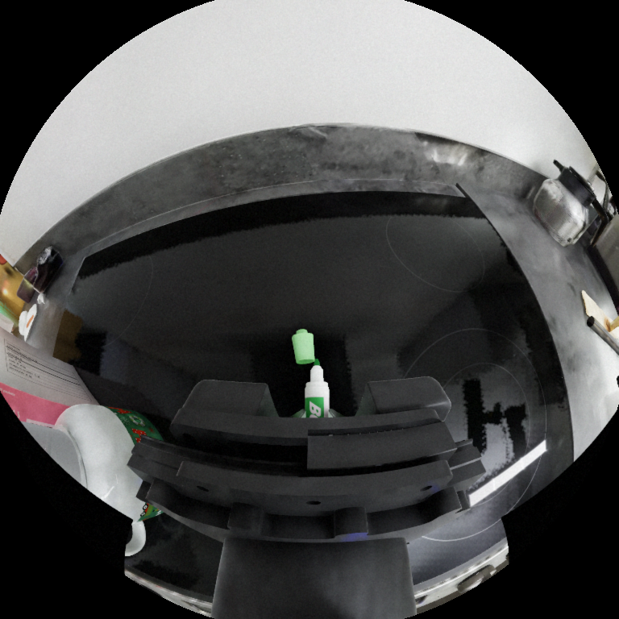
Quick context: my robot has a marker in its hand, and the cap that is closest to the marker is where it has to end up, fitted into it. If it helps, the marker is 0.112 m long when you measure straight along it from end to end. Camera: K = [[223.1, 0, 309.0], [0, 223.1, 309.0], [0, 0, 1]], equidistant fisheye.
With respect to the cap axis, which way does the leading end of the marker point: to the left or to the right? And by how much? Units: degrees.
Right, 7 degrees
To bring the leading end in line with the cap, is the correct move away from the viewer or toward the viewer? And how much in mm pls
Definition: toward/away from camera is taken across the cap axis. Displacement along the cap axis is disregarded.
Hard to tell from this view: somewhere between 10 mm away and 25 mm away. I'd look again from closer, or from another side.
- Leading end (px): (316, 358)
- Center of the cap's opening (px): (305, 361)
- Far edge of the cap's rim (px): (306, 363)
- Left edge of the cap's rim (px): (297, 362)
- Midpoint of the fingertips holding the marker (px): (316, 413)
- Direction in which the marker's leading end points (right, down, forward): [0.00, -0.87, 0.49]
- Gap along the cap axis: 3 mm
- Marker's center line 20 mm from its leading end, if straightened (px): (320, 384)
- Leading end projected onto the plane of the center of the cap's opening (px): (316, 354)
